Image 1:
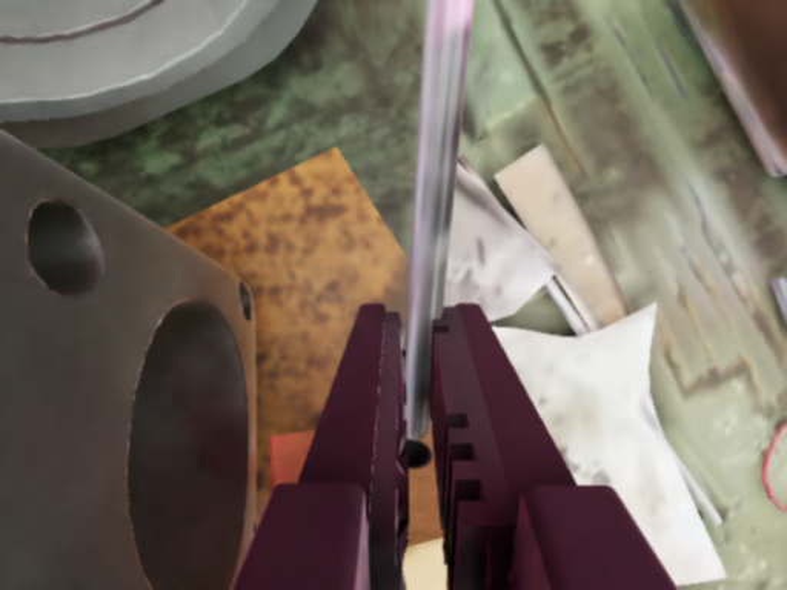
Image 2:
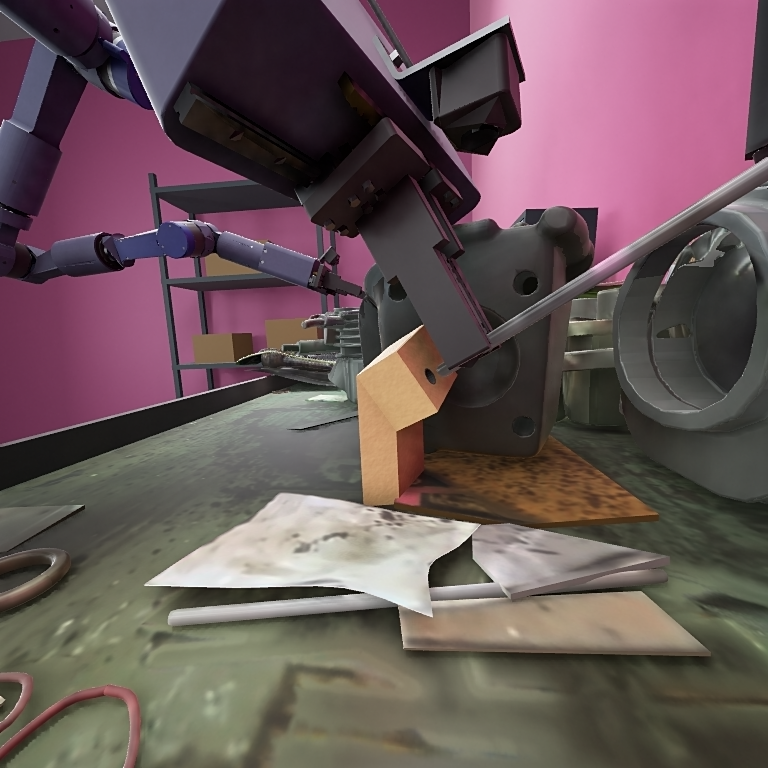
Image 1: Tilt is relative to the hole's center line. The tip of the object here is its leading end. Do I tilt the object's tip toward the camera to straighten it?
Yes.
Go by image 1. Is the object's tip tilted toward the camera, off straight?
No.
